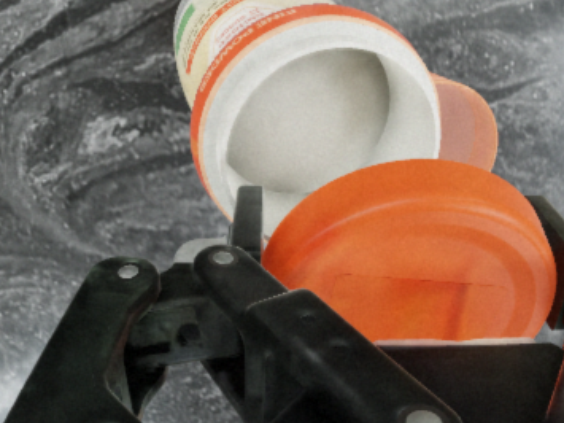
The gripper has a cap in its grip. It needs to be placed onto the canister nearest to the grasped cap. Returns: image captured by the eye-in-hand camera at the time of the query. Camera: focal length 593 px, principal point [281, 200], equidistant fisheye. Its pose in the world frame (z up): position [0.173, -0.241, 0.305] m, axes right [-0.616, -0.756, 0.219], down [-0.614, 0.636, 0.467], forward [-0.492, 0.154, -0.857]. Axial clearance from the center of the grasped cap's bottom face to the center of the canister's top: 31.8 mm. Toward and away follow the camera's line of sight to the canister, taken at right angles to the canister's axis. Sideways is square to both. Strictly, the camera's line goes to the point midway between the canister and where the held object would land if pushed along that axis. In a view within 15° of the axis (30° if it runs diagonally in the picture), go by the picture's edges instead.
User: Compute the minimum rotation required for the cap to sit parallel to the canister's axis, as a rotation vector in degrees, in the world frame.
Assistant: [16, -2, 0]

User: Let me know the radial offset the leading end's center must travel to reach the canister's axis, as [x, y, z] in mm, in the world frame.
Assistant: [22.6, -6.1, 0.0]

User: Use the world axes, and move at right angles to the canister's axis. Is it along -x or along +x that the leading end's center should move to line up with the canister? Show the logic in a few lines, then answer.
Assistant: Move right ≈ 4.0 mm, along [-0.09, -1.00, 0.00]
Move to the far side ≈ -23.1 mm, along [-1.00, 0.09, 0.00]
x: 4.0 × -0.09 + -23.1 × -1.0 = 22.7 mm
So: +x

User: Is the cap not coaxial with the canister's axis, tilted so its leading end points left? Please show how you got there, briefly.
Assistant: Leading end at [404, 280]
10 mm back along its center line: [410, 309]
If it were straight, that would be at [420, 304]
The difference has a component of 11.4 px left
At about 4.15 px/mm, that's 11.4 / 4.15 = 2.7 mm
Its back end leans asin(2.7 / 10) = 16° that way, so its leading end points right
So: No

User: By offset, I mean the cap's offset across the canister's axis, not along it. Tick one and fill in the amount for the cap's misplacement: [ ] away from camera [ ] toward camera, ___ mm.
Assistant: Away from camera, 23.1 mm

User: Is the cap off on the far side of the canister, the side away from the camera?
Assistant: Yes

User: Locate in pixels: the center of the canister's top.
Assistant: [336, 155]

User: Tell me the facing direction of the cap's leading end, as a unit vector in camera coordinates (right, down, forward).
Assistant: [0.01, -0.60, 0.80]

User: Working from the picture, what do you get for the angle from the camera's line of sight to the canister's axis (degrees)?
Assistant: 30

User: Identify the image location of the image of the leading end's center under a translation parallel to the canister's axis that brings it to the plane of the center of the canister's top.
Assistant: [363, 219]
